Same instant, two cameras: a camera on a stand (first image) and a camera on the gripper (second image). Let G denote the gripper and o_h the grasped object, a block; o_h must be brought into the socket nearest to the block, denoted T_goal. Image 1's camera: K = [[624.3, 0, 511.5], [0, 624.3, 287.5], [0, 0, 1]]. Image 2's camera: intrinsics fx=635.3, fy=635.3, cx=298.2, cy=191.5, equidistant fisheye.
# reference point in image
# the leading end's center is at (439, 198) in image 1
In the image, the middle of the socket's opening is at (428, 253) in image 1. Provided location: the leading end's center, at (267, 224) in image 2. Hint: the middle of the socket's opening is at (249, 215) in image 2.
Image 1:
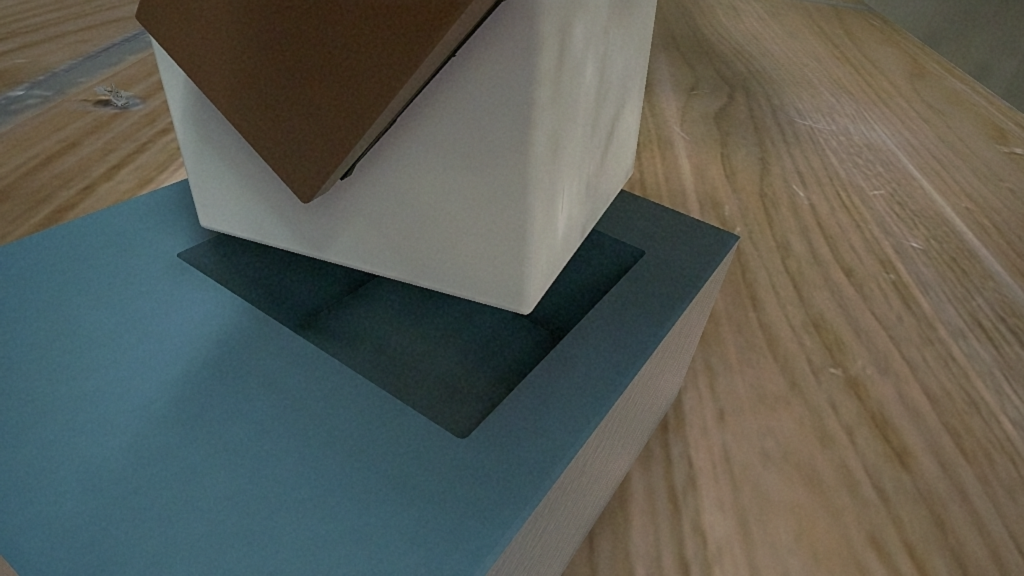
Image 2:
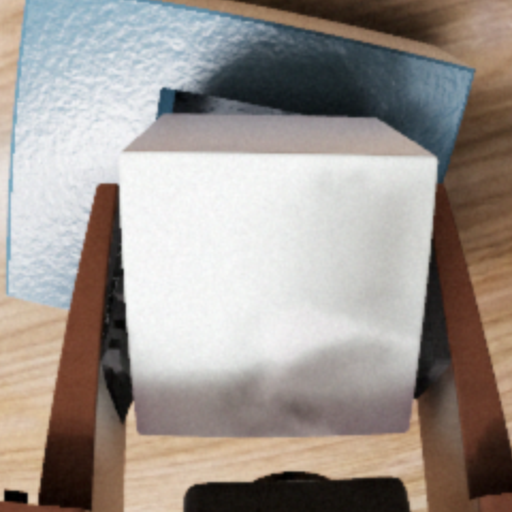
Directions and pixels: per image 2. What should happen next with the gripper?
Swing the block's back end 2.3 deg to the left and 6.8 deg further from the camera, pivoting on its leading end. Twist it 10.1 deg clockwise, as seen from its back end. Shift the block 4.8 mm to the left and 1.4 mm further from the camera. Then guide it straight in.
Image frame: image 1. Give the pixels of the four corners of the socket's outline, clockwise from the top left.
(173, 254), (409, 148), (647, 251), (463, 441)
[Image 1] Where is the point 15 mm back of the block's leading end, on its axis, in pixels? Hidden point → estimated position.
(436, 110)
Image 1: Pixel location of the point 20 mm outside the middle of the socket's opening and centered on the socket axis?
(433, 144)
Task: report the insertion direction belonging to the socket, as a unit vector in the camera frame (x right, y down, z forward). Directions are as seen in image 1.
[-0.11, 0.79, 0.61]
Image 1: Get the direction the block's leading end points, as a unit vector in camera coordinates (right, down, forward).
[-0.03, 0.84, 0.54]
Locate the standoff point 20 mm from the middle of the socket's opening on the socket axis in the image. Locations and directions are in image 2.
(245, 248)
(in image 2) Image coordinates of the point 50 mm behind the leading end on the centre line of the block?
(276, 307)
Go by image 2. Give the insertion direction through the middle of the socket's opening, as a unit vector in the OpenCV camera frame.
[-0.02, -0.35, 0.94]
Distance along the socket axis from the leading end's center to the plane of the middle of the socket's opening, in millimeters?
8.0 mm
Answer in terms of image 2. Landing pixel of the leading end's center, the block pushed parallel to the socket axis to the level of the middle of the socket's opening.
(268, 212)
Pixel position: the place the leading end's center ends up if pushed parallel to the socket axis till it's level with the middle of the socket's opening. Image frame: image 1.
(437, 238)
